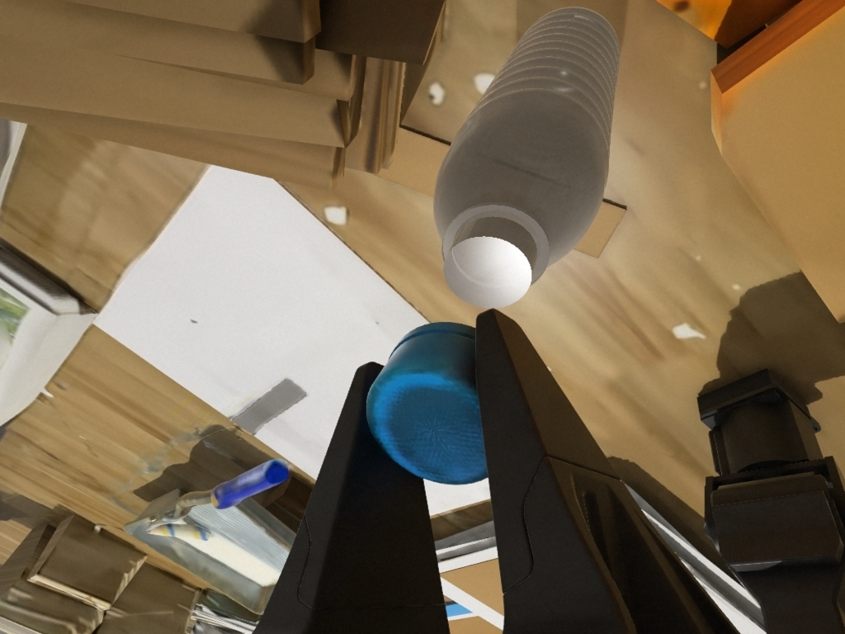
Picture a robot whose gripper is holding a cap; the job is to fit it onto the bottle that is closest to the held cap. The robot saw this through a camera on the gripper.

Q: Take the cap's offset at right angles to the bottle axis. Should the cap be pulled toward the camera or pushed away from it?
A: pushed
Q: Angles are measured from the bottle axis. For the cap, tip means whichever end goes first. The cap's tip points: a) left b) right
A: b
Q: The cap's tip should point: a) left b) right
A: a
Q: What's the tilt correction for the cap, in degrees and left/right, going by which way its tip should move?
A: 7° left
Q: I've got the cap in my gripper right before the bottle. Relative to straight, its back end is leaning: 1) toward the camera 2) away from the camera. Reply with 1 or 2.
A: 1
